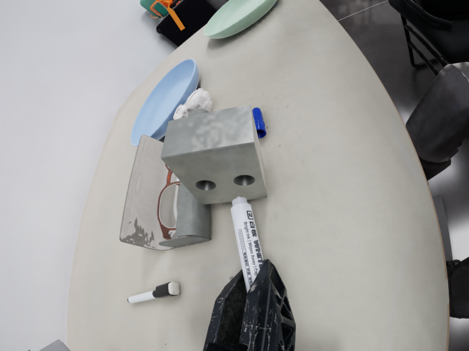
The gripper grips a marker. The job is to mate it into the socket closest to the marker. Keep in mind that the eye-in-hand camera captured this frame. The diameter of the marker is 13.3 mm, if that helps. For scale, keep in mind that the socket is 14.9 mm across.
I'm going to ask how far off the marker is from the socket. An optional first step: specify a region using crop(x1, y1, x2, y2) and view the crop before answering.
crop(160, 130, 300, 270)
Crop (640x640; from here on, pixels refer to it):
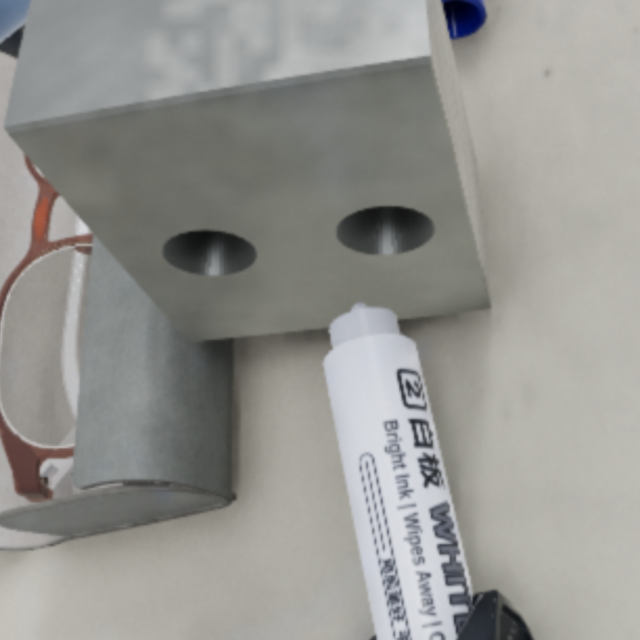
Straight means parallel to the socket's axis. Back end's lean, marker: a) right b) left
a
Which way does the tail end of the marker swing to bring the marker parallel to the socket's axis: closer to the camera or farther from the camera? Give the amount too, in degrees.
0°
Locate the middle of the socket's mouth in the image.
(385, 231)
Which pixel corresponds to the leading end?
(358, 303)
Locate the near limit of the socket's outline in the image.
(385, 206)
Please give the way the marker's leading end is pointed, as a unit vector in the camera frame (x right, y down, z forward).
[-0.18, -0.84, 0.52]
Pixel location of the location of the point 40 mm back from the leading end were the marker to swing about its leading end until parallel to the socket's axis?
(365, 576)
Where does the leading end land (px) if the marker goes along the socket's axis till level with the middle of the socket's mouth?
(356, 235)
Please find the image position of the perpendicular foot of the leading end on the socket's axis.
(388, 300)
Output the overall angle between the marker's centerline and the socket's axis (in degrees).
9°
